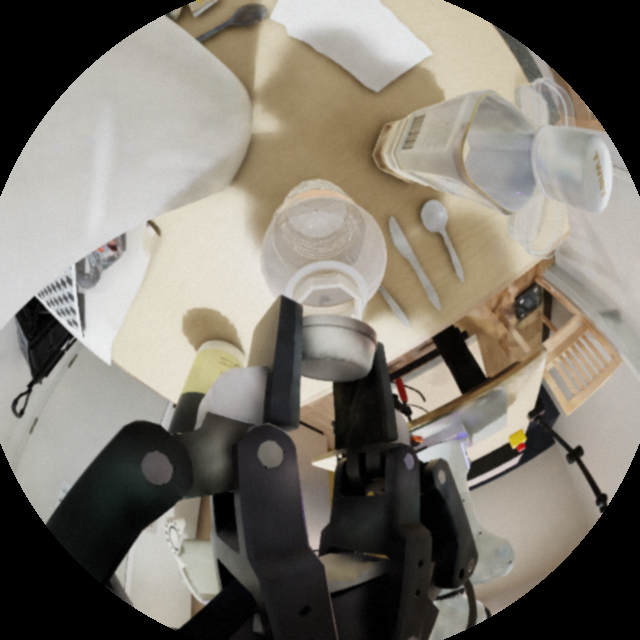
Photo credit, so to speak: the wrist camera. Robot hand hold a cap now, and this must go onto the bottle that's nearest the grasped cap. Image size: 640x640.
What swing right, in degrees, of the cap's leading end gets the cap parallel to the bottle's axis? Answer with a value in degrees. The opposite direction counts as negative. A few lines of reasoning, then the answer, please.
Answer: Leading end at (330, 337)
10 mm back along its center line: (327, 366)
If it were straight, that would be at (333, 360)
The difference has a component of 6.5 px left
At about 3.35 px/mm, that's 6.5 / 3.35 = 1.9 mm
Its back end leans asin(1.9 / 10) = 11° that way, so its leading end points right
Answer: -11
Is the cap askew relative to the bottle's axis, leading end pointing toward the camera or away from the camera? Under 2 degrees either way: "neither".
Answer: toward
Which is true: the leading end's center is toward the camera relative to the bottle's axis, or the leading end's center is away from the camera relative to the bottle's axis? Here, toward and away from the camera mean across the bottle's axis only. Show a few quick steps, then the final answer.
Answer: Leading end at (330, 337), bottle at (328, 314)
Gap along the axis ≈ 7.8 mm
Pushed straight on, it lands at (329, 322)
Its miss has a component of 8.6 px away from the camera
Scale that way ≈ 2.32 px/mm
Offset = 8.6 / 2.32 = 3.7 mm
Answer: away
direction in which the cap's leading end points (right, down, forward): [0.11, -0.86, 0.49]
